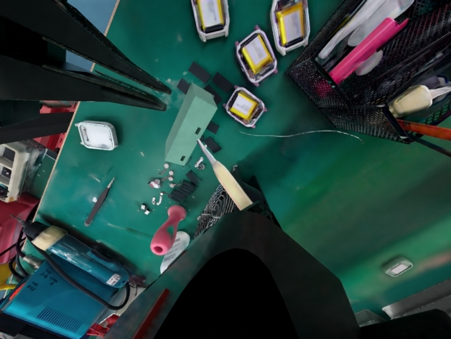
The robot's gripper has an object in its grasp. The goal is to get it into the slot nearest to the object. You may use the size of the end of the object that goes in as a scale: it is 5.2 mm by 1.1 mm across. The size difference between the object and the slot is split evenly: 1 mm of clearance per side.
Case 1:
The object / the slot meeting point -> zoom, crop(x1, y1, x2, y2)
crop(160, 100, 260, 200)
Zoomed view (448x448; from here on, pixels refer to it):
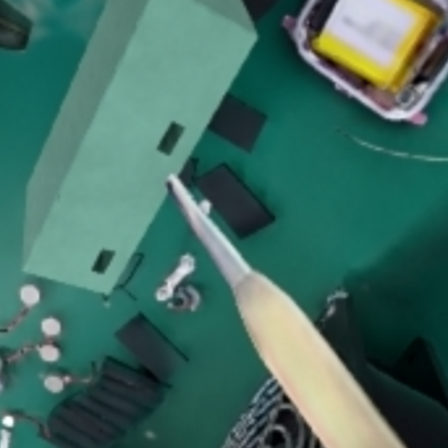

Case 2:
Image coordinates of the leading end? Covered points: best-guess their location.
(169, 179)

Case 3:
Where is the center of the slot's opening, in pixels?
(170, 138)

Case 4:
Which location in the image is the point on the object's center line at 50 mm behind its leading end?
(302, 361)

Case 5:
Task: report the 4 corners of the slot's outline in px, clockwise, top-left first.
(171, 121), (185, 127), (169, 155), (155, 150)

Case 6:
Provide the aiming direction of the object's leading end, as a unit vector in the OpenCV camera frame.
[-0.54, -0.71, 0.44]

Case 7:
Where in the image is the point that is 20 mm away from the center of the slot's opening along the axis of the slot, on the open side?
(182, 195)

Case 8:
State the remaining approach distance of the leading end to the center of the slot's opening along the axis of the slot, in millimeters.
4.6 mm

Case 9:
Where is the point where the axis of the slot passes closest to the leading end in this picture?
(173, 150)

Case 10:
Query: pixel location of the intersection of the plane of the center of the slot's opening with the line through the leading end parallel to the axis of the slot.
(166, 166)

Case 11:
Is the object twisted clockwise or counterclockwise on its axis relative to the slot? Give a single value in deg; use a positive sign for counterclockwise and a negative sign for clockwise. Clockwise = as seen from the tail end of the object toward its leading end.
-7

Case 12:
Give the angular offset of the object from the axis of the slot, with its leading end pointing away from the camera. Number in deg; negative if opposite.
-12

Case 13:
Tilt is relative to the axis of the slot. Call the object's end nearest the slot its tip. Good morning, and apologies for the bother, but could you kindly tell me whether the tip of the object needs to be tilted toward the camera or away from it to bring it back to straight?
Away

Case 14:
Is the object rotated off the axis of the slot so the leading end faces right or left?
Left

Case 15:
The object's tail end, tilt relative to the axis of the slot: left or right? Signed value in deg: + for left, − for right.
-19

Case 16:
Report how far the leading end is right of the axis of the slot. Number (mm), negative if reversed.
-1.8

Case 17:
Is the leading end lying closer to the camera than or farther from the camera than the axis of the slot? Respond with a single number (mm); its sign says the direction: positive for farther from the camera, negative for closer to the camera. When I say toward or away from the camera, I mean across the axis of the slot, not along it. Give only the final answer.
6.4

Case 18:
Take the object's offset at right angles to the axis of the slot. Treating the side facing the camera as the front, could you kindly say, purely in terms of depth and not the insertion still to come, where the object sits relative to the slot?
Behind it

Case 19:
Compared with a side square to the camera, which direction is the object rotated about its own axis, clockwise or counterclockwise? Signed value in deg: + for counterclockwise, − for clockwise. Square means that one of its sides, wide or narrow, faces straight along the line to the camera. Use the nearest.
28
